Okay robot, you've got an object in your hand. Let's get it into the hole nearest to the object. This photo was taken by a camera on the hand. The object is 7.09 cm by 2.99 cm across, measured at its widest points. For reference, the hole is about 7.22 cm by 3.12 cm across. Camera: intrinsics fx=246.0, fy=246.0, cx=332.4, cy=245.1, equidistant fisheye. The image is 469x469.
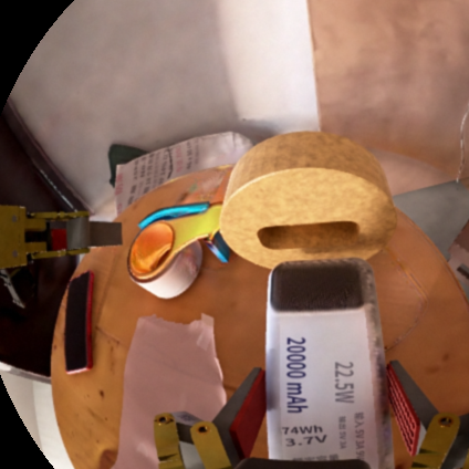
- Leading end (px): (320, 264)
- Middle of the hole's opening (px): (308, 236)
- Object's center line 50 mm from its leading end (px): (324, 335)
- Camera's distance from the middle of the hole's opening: 17.4 cm
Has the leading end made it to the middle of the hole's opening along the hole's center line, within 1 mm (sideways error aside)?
No
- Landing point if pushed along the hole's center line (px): (319, 243)
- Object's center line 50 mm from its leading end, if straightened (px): (325, 335)
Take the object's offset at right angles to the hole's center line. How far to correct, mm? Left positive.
7.9 mm
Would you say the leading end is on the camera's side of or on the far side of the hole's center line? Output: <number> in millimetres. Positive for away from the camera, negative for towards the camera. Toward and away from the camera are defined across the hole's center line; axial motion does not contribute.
10.2
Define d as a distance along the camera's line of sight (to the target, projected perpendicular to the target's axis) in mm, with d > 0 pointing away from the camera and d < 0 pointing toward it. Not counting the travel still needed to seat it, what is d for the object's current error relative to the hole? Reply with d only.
10.2
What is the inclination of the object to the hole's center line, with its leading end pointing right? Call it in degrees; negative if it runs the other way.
1
